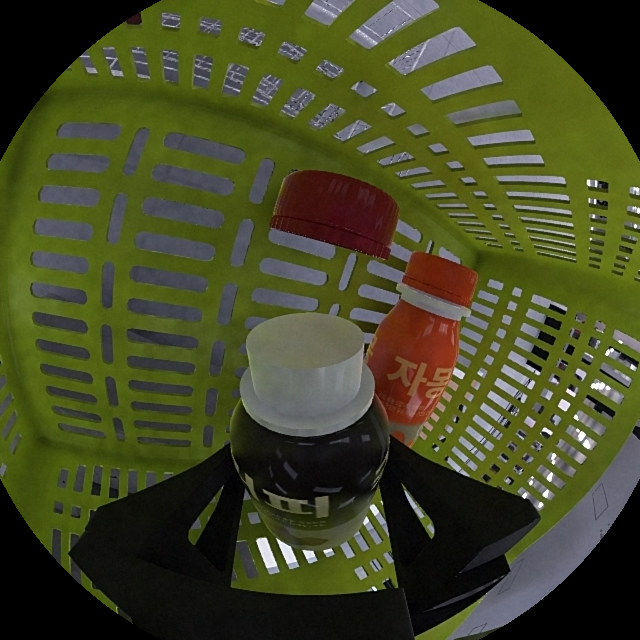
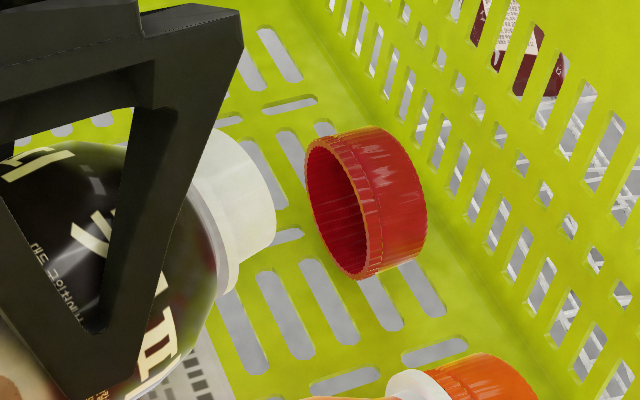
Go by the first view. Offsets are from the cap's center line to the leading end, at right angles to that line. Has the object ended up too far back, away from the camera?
No
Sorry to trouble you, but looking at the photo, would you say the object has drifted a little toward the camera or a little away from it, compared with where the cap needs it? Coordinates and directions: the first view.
toward
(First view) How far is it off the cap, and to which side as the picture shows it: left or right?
0.6 mm to the right
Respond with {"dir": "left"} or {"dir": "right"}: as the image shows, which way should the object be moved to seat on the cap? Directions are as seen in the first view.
{"dir": "left"}
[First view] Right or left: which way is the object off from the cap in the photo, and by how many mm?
Right, 0.6 mm
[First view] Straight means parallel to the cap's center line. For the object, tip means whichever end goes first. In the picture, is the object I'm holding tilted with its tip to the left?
Yes
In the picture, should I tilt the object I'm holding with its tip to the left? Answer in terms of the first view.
No
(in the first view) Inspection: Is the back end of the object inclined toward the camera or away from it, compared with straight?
The back end is inclined 6.9° away from the camera.
